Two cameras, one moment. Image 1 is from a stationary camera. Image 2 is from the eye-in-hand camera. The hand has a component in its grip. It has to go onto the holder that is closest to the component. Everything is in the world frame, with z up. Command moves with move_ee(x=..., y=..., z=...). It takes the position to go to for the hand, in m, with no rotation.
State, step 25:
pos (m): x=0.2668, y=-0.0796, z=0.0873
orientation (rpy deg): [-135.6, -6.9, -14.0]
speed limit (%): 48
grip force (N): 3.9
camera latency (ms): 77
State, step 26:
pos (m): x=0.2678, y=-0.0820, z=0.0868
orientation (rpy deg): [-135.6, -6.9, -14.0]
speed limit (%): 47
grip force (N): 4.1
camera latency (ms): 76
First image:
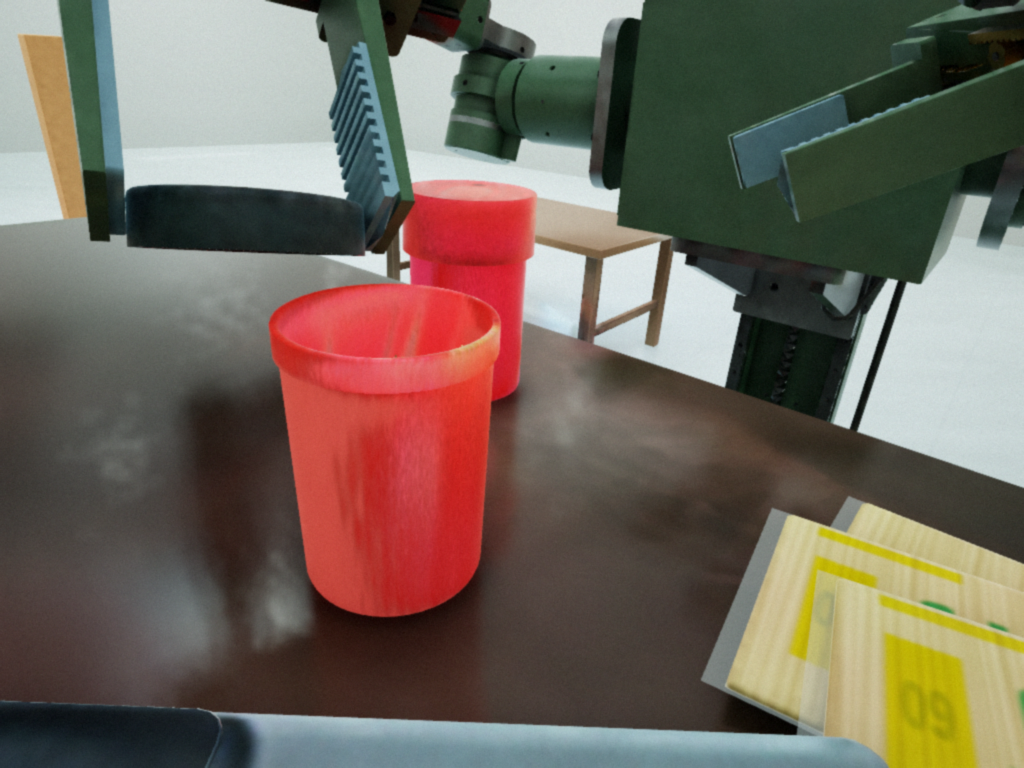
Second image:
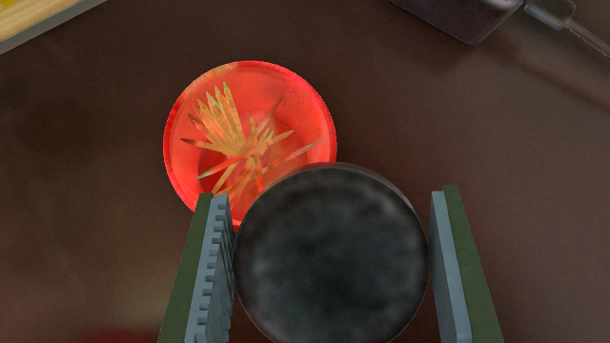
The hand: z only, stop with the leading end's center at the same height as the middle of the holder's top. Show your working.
Now at x=0.2678, y=-0.0820, z=0.0868
Move by x=0.0000, y=0.0000, z=-0.0084
x: 0.2678 + 0.0000 = 0.2678
y: -0.0820 + 0.0000 = -0.0820
z: 0.0868 - 0.0084 = 0.0784
Final answer: move_ee(x=0.2678, y=-0.0820, z=0.0784)
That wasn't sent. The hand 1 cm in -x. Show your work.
Now at x=0.2678, y=-0.0820, z=0.0868
Move by x=-0.0100, y=0.0000, z=0.0000
x: 0.2678 - 0.0100 = 0.2578
y: -0.0820 + 0.0000 = -0.0820
z: 0.0868 + 0.0000 = 0.0868
Final answer: move_ee(x=0.2578, y=-0.0820, z=0.0868)
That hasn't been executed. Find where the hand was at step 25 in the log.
x=0.2668, y=-0.0796, z=0.0873
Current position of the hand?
x=0.2678, y=-0.0820, z=0.0868
